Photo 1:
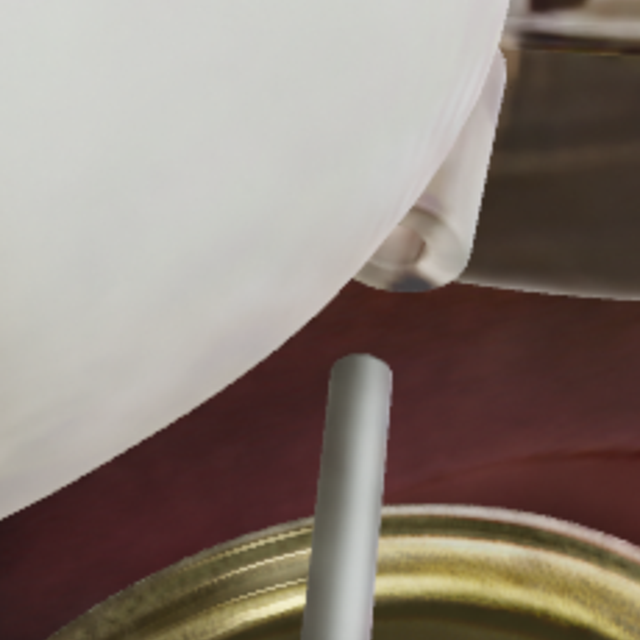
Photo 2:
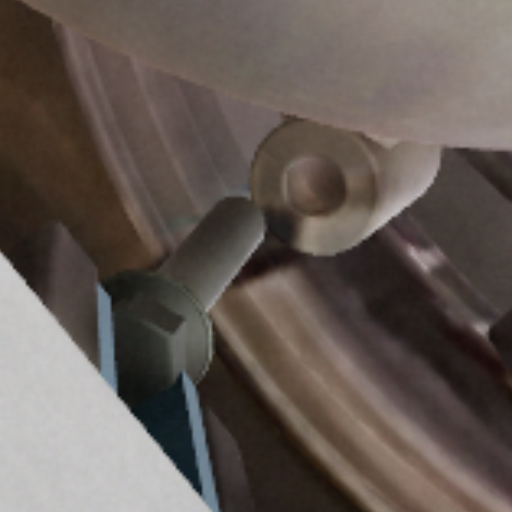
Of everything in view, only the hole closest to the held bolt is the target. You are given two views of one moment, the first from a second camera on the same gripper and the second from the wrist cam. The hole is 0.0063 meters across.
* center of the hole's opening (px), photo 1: (392, 247)
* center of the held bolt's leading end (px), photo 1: (361, 369)
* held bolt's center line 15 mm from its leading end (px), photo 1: (349, 500)
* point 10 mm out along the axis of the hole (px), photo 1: (374, 328)
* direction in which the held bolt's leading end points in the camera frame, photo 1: [0.08, -0.71, 0.70]
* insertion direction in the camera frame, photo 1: [0.18, -0.74, 0.65]
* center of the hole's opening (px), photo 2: (314, 187)
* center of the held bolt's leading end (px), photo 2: (238, 221)
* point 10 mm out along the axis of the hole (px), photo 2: (285, 208)
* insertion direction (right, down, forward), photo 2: [0.25, -0.21, 0.95]
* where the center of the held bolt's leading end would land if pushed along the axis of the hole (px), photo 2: (275, 197)
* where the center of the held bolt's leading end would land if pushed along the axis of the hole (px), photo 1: (382, 274)
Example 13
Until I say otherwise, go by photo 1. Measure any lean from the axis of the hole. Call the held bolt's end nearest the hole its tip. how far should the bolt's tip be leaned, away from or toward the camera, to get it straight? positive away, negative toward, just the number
-4°
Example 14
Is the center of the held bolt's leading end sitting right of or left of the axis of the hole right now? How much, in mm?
0.4 mm left
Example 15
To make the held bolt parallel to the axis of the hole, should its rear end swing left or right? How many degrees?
5° left
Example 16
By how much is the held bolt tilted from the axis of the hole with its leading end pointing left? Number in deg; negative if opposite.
5
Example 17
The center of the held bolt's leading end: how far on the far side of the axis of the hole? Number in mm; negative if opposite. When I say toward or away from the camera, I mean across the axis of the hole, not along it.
4.6
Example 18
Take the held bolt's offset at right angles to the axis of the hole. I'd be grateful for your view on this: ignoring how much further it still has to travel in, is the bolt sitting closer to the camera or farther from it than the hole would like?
farther
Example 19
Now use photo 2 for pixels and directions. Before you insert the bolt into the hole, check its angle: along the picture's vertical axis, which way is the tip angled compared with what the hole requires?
Up
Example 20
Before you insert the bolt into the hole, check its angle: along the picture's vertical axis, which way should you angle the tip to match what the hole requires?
Down
